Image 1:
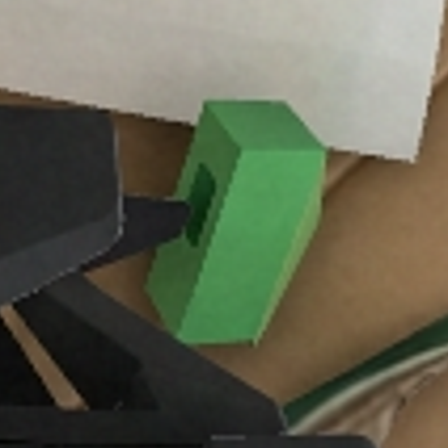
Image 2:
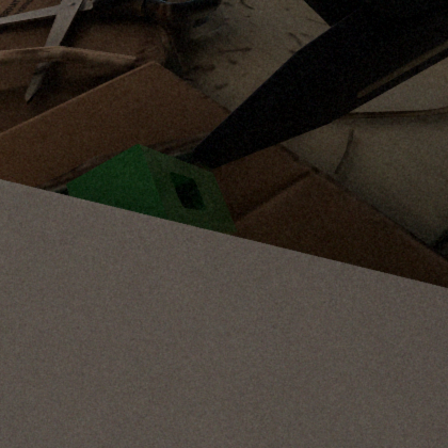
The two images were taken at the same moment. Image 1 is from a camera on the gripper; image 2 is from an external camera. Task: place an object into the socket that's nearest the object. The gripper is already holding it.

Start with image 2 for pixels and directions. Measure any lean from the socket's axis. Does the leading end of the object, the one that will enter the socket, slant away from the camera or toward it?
toward
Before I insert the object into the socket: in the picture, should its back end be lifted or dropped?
Dropped
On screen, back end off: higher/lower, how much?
Higher, 5°
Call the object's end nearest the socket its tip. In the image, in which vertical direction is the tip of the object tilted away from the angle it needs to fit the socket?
Down
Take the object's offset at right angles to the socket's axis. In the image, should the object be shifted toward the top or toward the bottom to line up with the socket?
Toward the bottom
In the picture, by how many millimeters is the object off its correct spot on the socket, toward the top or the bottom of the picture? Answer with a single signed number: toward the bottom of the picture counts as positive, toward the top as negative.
-5.0 mm
